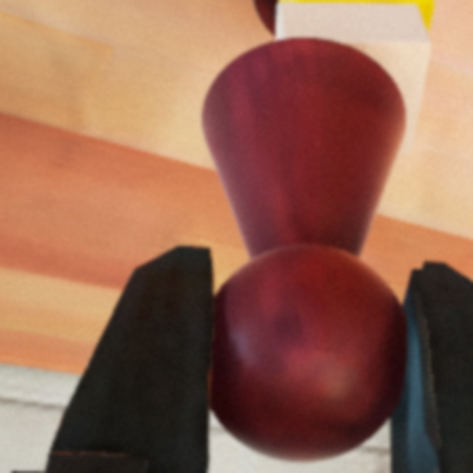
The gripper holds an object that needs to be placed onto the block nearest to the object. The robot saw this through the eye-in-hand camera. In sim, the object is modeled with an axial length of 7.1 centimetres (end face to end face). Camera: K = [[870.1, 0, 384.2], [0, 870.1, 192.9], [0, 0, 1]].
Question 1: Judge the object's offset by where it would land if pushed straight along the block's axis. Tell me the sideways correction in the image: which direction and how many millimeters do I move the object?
Right, 9.7 mm
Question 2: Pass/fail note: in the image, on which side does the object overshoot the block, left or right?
Left
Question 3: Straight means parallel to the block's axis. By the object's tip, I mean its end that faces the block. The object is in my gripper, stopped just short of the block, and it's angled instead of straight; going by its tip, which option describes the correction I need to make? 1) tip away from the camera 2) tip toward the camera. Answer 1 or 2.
2
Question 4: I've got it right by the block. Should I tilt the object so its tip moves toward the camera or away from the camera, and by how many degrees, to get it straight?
Tip toward the camera, 2°
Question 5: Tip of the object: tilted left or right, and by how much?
Right by 6°
